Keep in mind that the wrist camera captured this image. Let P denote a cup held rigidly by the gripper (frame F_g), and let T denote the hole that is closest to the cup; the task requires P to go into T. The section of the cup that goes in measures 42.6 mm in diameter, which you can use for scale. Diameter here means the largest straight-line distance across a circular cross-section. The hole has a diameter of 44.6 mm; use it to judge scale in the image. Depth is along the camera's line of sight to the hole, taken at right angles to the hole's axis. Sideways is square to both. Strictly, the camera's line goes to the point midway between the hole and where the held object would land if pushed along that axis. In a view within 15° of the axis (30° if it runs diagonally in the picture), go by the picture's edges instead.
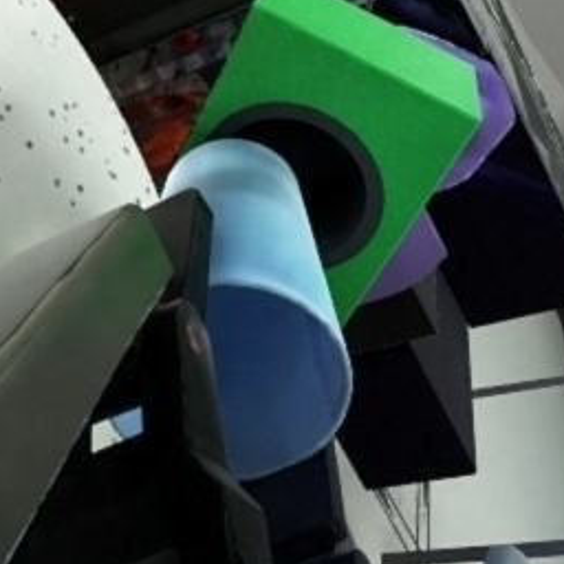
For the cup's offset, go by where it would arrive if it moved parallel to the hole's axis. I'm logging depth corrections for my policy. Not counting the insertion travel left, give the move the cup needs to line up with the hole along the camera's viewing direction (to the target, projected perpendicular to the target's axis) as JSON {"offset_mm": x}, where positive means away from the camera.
{"offset_mm": -6.8}

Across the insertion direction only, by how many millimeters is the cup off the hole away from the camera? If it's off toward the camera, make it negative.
+6.8 mm

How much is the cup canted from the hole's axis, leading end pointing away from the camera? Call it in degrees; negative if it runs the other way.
+6

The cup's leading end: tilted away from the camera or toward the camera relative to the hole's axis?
Away

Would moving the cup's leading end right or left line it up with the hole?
Right

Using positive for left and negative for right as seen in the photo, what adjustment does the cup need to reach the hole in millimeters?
-13.0 mm

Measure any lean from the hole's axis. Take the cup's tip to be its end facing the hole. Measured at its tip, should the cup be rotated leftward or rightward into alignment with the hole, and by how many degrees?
Rightward, 14°

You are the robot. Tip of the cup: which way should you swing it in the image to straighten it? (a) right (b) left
a
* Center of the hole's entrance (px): (287, 190)
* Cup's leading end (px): (232, 198)
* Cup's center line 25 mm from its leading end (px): (230, 253)
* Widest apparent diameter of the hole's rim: 159 px
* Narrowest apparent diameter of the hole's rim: 134 px
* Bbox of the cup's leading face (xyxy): [164, 137, 299, 255]
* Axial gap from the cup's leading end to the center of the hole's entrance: 5.4 mm
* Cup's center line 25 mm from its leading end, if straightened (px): (204, 251)
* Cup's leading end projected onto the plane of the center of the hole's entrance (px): (237, 188)
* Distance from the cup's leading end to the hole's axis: 14.7 mm
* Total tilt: 15°
